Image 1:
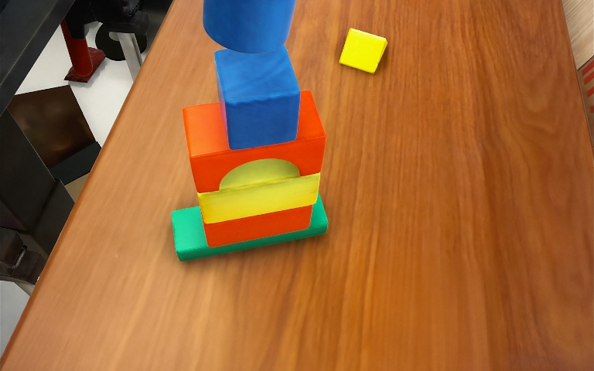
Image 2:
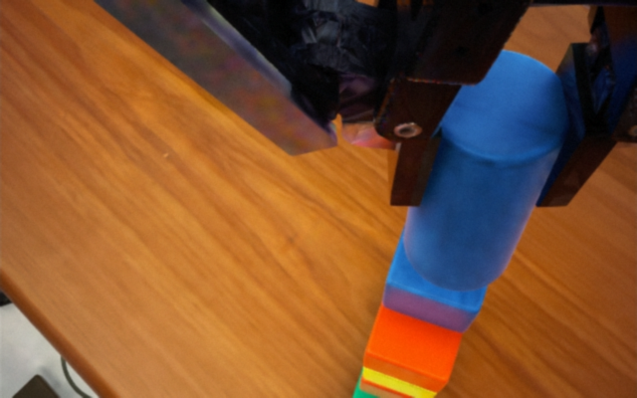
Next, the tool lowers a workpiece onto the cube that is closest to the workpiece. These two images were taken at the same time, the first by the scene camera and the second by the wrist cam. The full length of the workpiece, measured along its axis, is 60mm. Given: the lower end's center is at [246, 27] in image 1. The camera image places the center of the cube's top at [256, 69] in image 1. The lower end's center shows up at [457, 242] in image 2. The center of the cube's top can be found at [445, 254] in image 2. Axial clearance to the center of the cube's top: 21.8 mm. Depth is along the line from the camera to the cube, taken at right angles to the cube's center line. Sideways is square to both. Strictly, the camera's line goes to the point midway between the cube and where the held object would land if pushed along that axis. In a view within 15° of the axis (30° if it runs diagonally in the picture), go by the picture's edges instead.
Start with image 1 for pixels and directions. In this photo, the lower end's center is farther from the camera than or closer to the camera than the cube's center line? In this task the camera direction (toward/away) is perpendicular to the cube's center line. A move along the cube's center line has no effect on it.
Closer
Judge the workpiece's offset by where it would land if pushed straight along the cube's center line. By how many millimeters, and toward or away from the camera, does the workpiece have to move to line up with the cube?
2 mm away from the camera.
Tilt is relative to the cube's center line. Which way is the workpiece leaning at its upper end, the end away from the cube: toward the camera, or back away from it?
Back away from it
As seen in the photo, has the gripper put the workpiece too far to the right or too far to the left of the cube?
It has put it too far to the left.
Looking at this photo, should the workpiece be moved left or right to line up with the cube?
It should be moved right.
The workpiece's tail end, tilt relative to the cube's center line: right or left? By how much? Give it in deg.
8.3° right
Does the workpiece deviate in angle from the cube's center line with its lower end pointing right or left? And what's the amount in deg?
8.3° left
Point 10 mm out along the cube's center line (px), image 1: [255, 49]
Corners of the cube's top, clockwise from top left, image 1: [212, 48], [284, 39], [302, 92], [224, 103]
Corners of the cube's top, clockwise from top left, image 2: [413, 198], [505, 227], [480, 314], [384, 282]
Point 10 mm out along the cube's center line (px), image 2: [449, 244]
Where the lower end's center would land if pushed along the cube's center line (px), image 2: [446, 265]
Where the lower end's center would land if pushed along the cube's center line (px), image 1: [248, 73]
